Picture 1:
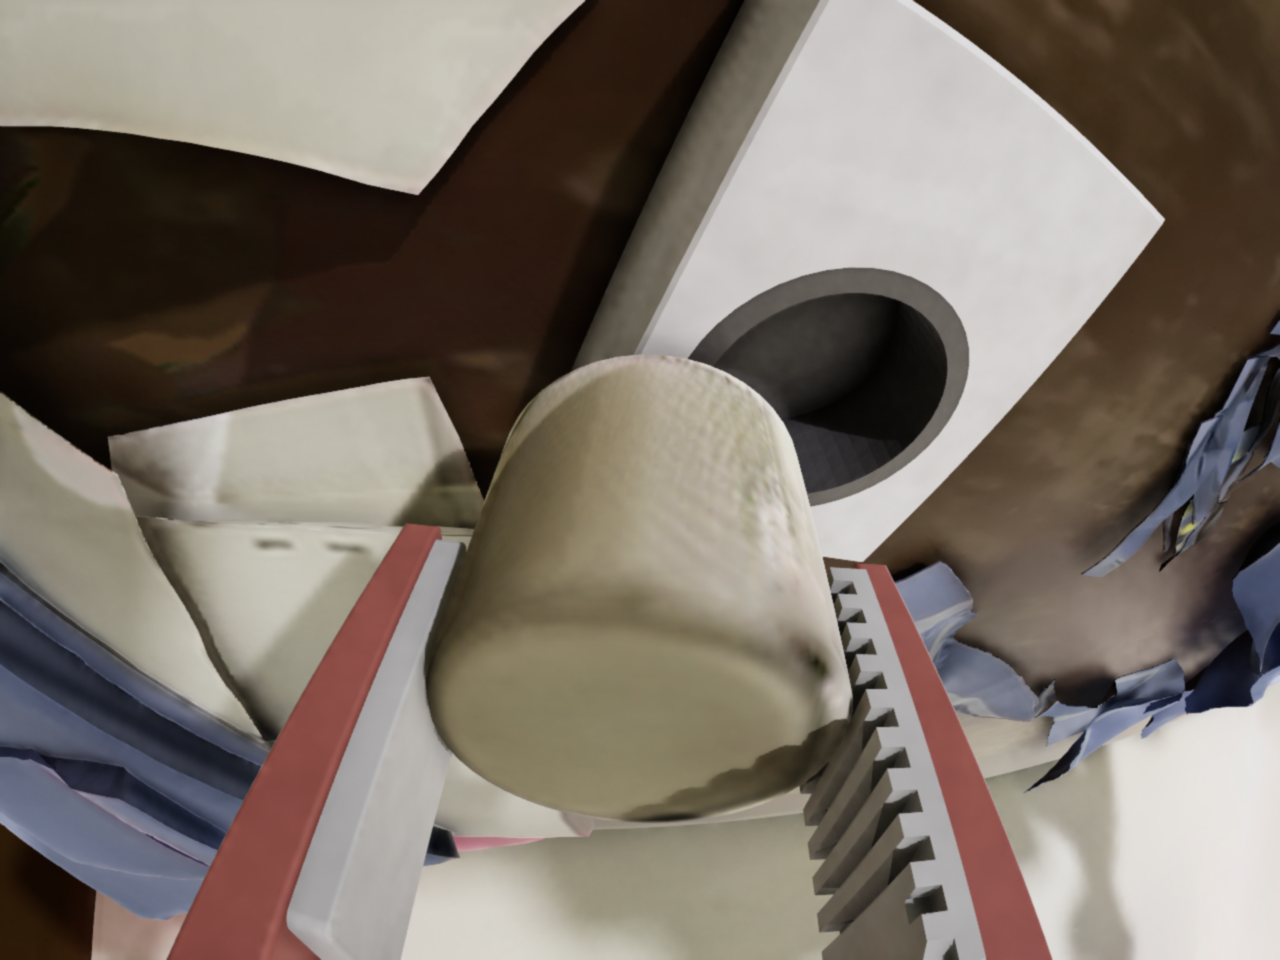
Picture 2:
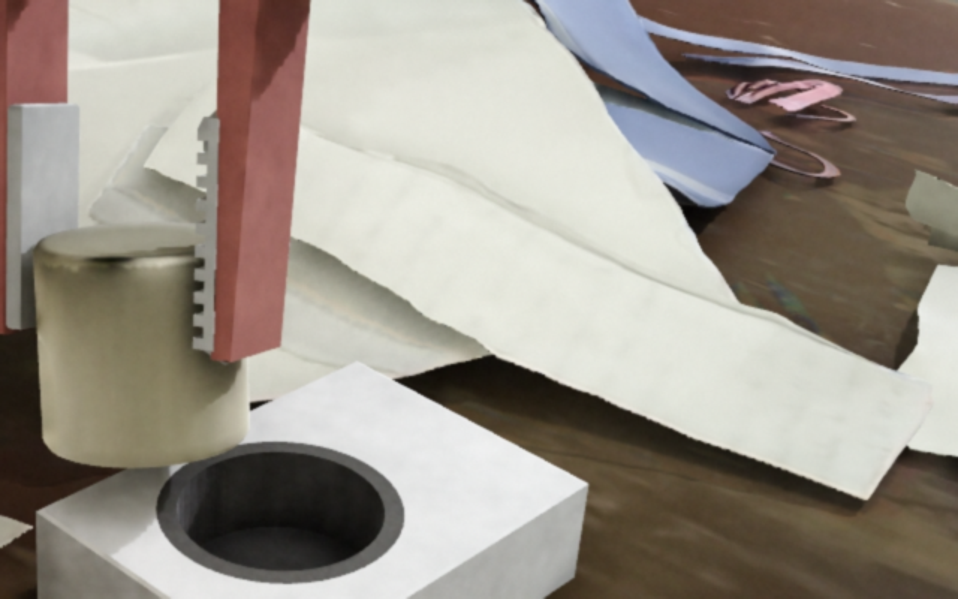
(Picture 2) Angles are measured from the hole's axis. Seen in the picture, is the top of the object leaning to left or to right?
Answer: left
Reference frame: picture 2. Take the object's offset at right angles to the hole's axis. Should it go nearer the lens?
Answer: Yes
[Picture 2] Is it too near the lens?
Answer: No
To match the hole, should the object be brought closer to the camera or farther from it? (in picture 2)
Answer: Closer
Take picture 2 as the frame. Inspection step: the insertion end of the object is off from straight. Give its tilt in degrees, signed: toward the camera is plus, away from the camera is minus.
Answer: 14.4°
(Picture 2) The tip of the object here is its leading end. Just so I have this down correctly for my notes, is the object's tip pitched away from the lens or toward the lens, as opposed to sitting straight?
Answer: Toward
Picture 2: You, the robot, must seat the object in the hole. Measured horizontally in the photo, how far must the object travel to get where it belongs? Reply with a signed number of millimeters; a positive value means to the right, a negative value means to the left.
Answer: +25 mm
